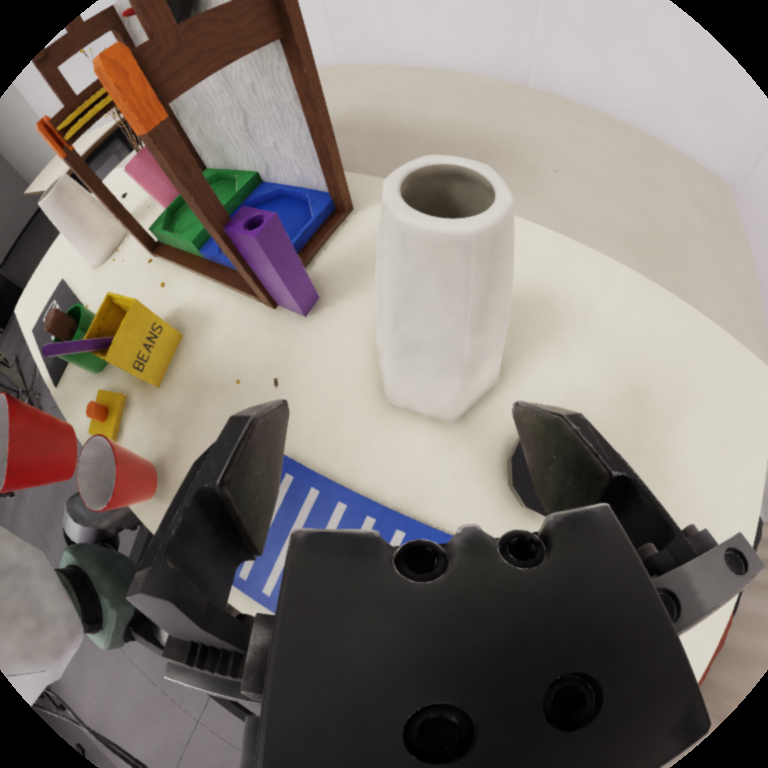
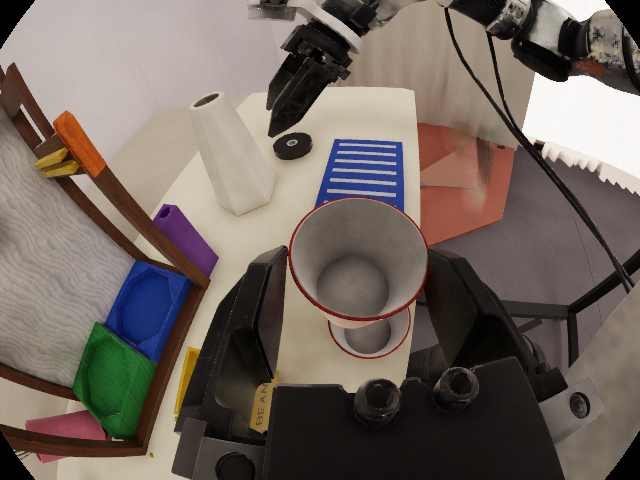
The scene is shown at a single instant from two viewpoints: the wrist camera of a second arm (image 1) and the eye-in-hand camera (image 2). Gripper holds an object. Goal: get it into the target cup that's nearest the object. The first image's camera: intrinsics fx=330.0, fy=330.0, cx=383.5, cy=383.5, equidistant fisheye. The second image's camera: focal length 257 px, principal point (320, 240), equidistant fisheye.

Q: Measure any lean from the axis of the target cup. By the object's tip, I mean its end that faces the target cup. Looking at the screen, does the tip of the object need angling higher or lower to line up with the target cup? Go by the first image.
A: Lower

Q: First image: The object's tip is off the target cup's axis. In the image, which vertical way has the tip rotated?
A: Up

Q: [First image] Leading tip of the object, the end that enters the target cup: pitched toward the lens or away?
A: Toward the lens

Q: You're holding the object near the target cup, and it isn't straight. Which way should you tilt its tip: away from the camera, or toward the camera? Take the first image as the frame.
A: away

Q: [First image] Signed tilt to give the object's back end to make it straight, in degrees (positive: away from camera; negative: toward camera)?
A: -3°

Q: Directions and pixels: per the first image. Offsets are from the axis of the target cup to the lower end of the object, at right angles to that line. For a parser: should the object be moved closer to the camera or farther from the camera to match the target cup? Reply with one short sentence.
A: It should be moved farther from the camera.

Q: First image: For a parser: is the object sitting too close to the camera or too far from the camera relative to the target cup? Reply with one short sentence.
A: It is too close to the camera.

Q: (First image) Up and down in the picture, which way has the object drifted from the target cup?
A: Up
